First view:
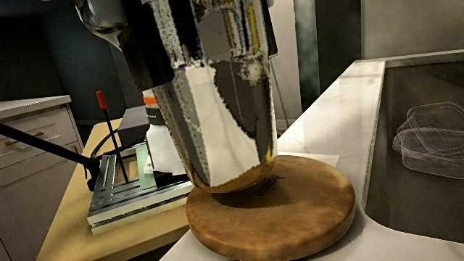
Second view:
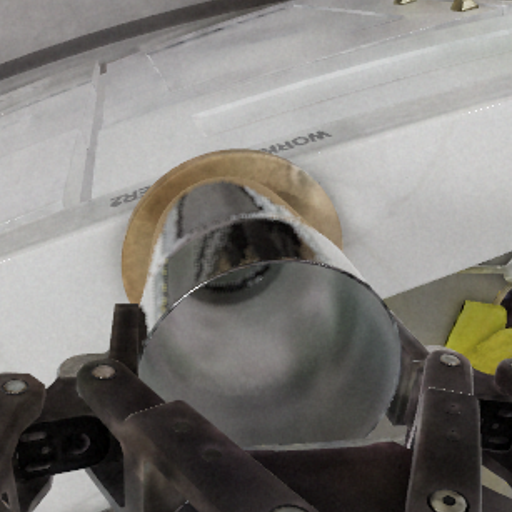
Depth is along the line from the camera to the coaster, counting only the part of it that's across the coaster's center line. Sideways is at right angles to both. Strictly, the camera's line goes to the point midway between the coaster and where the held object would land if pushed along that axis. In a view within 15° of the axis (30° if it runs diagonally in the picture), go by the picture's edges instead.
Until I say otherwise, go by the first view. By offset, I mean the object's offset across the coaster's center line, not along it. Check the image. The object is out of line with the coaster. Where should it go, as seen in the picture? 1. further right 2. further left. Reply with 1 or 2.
1
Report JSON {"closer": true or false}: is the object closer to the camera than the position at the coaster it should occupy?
{"closer": false}
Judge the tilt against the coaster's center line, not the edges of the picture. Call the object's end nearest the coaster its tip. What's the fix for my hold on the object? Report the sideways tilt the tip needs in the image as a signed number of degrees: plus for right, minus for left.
-5°
